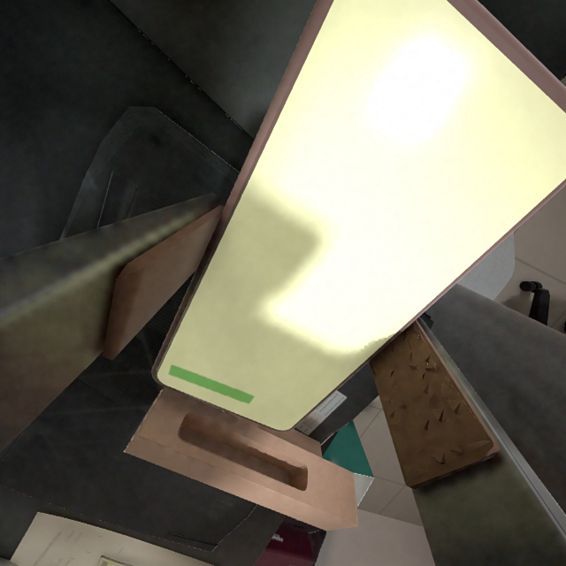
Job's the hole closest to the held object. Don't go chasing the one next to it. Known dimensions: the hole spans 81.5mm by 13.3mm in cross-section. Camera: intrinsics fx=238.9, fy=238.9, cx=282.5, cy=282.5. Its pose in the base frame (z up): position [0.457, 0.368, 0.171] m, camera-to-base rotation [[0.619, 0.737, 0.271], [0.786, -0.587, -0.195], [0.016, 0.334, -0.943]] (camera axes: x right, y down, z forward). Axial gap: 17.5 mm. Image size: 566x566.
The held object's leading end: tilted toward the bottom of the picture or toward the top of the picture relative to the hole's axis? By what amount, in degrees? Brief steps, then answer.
Leading end at (222, 403)
50 mm back along its center line: (268, 342)
If it were straight, that would be at (273, 357)
The difference has a component of 12.9 px toward the top of the picture
At about 2.05 px/mm, that's 12.9 / 2.05 = 6.3 mm
Its rear end leans asin(6.3 / 50) = 7° that way, so its leading end points toward the bottom of the picture
=> Down, 7 degrees
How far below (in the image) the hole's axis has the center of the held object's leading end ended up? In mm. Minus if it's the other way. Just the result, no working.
-13.7
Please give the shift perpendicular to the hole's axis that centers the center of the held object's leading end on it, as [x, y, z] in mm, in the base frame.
[28.4, 5.9, 8.2]
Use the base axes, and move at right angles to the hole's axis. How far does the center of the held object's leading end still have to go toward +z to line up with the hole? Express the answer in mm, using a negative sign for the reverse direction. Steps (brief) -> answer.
Move to the right ≈ 26.8 mm, along [0.93, 0.33, -0.18]
Move toward the bottom of the picture ≈ 13.7 mm, along [0.26, -0.22, 0.94]
z: 26.8 × -0.18 + 13.7 × 0.94 = 8.1 mm
=> +8.1
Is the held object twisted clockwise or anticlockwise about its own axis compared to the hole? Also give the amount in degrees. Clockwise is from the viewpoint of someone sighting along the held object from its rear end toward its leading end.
Anticlockwise, 1 degree
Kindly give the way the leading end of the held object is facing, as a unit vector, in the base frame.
[0.35, -0.92, -0.18]
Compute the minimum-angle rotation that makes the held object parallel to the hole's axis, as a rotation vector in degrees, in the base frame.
[6, 3, -4]
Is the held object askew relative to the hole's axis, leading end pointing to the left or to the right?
Right
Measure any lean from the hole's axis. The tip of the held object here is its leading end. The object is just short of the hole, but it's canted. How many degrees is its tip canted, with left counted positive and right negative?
-3°
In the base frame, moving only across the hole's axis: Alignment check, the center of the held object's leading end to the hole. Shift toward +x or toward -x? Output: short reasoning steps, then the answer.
Move to the right ≈ 26.8 mm, along [0.93, 0.33, -0.18]
Move toward the bottom of the picture ≈ 13.7 mm, along [0.26, -0.22, 0.94]
x: 26.8 × 0.93 + 13.7 × 0.26 = 28.5 mm
=> +x
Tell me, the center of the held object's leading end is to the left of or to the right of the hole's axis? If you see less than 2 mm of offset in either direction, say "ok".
Left
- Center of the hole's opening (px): (248, 452)
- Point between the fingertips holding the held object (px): (306, 289)
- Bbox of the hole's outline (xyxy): [174, 410, 308, 493]
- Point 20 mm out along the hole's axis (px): (267, 442)
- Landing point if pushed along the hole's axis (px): (208, 415)
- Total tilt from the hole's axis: 8 degrees
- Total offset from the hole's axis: 30.1 mm
